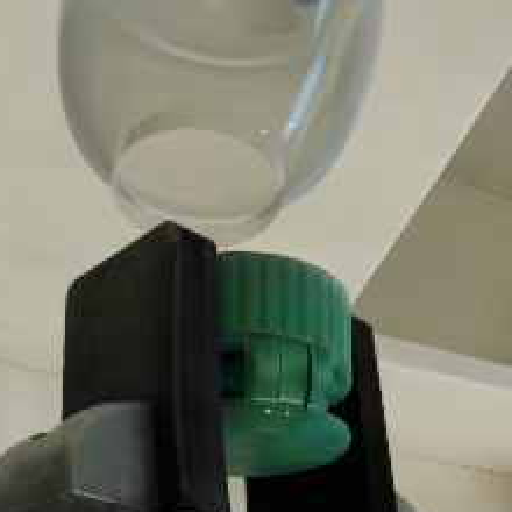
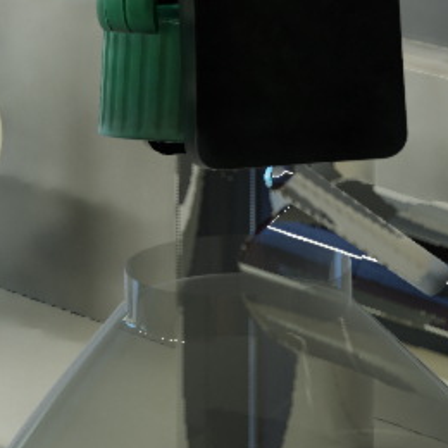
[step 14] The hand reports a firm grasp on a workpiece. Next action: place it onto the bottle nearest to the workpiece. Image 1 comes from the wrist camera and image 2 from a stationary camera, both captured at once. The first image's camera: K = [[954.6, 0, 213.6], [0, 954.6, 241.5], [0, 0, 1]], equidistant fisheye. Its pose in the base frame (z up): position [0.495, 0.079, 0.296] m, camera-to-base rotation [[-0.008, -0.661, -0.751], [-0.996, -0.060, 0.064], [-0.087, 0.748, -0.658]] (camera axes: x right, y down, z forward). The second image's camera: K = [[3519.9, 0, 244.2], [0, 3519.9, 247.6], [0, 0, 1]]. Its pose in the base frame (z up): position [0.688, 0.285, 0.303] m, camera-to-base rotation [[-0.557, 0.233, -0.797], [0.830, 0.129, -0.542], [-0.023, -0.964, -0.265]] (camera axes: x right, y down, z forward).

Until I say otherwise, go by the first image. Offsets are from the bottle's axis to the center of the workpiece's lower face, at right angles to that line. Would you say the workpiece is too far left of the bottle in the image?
No

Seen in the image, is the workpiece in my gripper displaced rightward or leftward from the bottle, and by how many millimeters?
Rightward, 8 mm

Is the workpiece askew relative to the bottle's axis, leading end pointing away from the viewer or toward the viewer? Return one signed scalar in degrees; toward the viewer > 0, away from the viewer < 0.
11.1

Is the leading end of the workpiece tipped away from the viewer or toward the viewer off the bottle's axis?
toward

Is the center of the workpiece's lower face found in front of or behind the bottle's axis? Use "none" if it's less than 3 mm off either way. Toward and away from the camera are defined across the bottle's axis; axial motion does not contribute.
behind

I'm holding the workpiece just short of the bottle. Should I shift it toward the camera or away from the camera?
I should shift it toward the camera.

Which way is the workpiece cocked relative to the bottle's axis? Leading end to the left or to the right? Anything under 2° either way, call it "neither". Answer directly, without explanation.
left

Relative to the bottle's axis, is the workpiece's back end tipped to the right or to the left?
right
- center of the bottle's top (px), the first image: (199, 170)
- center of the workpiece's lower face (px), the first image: (240, 303)
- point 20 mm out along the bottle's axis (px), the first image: (183, 283)
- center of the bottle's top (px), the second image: (238, 304)
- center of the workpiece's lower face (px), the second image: (239, 140)
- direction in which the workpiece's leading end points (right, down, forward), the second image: [-0.04, 1.00, 0.07]
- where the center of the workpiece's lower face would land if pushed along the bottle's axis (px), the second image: (242, 269)
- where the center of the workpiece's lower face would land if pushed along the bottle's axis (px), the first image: (247, 227)

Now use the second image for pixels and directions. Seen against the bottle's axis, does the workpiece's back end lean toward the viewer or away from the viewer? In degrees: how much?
11.4° away

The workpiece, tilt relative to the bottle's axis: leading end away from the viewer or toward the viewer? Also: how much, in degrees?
11.4° toward

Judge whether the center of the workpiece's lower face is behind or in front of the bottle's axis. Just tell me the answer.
behind
